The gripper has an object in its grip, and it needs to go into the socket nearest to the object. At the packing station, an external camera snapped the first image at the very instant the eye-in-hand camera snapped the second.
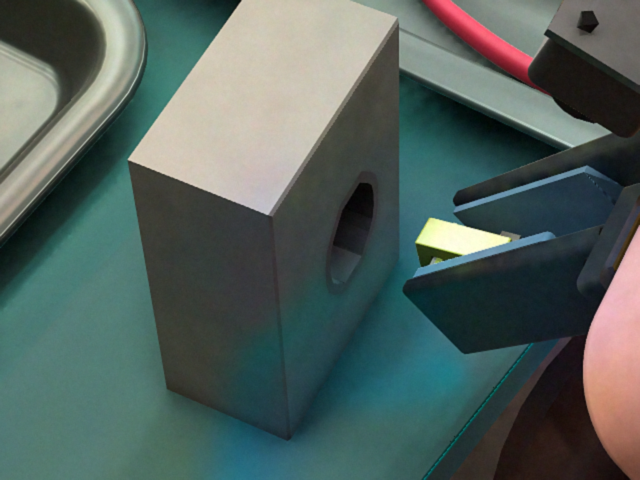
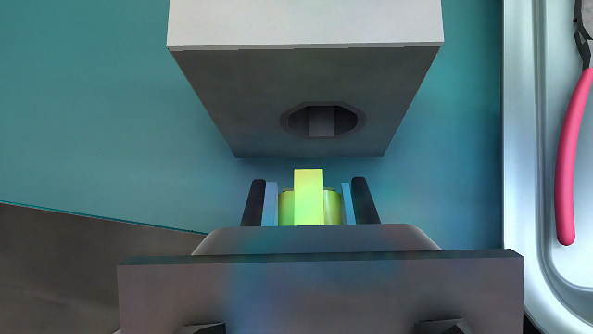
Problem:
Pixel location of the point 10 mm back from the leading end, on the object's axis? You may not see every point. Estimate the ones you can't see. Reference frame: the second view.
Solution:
[309, 218]
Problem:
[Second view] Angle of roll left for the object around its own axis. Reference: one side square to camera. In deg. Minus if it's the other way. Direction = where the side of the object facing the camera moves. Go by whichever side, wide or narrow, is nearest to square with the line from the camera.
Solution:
0.5
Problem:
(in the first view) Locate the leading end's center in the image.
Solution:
[429, 265]
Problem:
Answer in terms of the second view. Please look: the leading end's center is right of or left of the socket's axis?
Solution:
Left
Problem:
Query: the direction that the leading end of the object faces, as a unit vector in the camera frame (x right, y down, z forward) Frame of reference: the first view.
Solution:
[-0.87, -0.23, 0.43]
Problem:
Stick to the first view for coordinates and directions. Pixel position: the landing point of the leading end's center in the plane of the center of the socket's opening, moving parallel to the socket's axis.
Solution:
[343, 231]
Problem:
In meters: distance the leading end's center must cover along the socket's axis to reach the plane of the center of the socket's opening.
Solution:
0.0222 m
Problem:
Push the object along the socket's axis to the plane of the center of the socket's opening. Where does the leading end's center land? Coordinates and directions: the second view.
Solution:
[308, 115]
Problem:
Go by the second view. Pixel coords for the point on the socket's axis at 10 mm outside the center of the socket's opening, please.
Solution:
[322, 152]
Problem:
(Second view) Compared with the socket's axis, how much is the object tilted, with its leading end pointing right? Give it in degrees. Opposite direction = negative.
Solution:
-0.6
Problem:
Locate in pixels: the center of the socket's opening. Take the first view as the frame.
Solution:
[352, 233]
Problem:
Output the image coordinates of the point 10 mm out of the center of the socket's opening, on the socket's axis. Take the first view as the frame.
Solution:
[390, 248]
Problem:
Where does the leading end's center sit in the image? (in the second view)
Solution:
[309, 185]
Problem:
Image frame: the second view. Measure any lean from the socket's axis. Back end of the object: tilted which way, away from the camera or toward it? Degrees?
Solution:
Toward the camera, 10.1°
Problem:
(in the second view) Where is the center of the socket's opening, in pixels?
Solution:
[322, 122]
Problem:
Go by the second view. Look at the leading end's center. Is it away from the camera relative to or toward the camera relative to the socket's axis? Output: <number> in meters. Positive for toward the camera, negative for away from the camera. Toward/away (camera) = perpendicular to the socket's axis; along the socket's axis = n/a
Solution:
0.0063
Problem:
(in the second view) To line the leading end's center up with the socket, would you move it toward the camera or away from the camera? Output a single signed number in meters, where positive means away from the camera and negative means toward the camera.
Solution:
0.0063
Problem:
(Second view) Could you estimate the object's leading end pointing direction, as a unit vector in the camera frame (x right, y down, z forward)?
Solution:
[0.00, -0.91, 0.42]
